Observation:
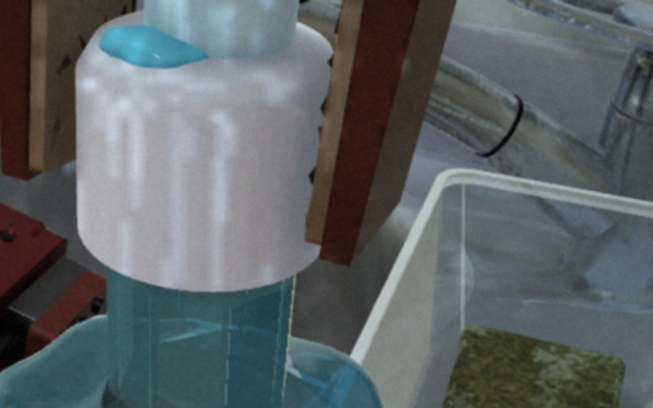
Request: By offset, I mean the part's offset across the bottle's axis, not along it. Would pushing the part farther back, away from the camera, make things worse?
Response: No

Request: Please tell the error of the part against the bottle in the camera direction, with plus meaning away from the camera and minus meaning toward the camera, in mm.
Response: -1.5 mm

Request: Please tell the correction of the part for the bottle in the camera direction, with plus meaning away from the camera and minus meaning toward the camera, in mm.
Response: +1.5 mm
